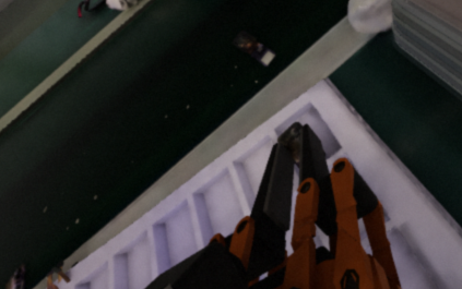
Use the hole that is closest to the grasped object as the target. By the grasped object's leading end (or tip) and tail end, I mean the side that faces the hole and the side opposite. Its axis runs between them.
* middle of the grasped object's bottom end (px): (301, 147)
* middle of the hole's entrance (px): (305, 137)
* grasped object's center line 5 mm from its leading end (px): (299, 148)
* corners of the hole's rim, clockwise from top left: (273, 129), (310, 100), (342, 147), (299, 180)
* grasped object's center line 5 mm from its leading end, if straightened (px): (298, 146)
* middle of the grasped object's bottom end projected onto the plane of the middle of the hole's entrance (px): (307, 148)
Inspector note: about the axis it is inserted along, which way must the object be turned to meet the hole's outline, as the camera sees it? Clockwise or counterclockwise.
clockwise
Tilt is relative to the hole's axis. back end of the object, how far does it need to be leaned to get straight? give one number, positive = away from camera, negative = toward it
+14.3°
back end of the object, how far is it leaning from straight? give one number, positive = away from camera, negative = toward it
-14.3°
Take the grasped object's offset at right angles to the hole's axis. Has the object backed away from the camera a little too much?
No
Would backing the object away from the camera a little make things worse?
No
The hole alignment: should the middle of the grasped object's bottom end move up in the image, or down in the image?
up
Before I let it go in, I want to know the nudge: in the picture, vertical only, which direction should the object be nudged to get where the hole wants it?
Up
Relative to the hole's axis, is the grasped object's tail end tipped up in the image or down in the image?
down
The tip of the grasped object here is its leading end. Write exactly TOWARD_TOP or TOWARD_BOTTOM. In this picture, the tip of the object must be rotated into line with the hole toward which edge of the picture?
TOWARD_BOTTOM
